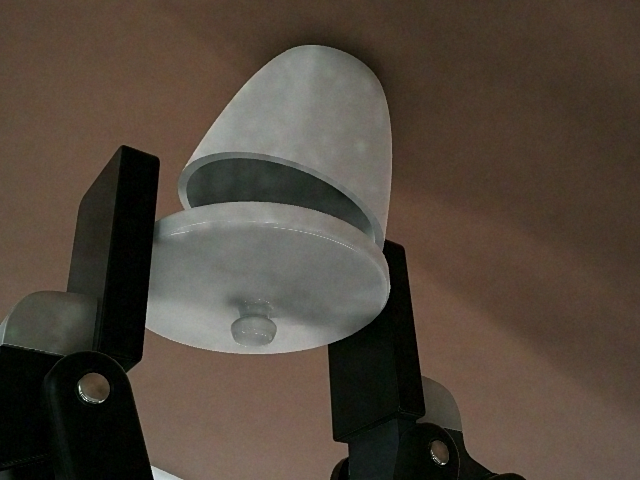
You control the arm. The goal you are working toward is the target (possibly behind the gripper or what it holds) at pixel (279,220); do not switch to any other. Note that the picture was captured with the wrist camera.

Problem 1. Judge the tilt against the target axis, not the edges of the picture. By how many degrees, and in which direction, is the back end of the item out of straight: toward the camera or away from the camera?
6.4°, toward the camera
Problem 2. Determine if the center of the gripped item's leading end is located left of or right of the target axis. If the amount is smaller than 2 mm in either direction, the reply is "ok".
ok
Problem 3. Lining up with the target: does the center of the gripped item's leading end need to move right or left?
Right
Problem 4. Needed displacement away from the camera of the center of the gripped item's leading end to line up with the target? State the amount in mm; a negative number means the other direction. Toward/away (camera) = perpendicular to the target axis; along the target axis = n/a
0
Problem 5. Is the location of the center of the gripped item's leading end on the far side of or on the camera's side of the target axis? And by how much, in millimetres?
0 mm
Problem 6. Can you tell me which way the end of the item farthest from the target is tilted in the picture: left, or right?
Right
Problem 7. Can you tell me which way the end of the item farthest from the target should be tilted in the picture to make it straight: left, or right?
Left
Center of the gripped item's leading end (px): (254, 277)
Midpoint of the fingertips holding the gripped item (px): (252, 217)
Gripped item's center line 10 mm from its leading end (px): (253, 324)
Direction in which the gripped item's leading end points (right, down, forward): [-0.02, -0.84, 0.54]
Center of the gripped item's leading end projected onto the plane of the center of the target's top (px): (276, 219)
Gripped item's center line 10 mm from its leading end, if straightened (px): (238, 324)
